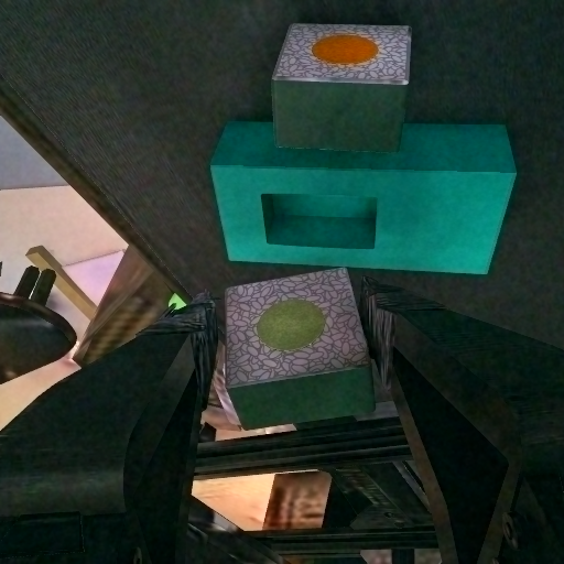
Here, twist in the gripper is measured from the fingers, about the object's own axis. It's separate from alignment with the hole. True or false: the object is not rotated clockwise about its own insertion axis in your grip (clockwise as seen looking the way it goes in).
True
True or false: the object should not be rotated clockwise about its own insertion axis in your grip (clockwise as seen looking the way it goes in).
False
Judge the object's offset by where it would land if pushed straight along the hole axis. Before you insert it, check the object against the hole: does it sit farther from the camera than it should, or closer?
Farther
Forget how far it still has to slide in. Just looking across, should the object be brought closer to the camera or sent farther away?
closer
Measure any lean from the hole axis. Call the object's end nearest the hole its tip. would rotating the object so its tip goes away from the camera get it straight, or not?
no
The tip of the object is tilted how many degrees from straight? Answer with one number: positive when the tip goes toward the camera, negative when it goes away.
-5°
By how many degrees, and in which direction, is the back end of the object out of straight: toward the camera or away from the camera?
5°, toward the camera
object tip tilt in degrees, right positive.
-12
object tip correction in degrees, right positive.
12
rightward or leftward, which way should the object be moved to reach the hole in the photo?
rightward
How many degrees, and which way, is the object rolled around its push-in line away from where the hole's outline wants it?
6° counterclockwise.
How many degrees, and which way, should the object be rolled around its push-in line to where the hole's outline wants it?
6° clockwise.
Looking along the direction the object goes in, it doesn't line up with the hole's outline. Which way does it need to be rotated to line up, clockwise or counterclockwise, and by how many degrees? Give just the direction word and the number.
clockwise 6
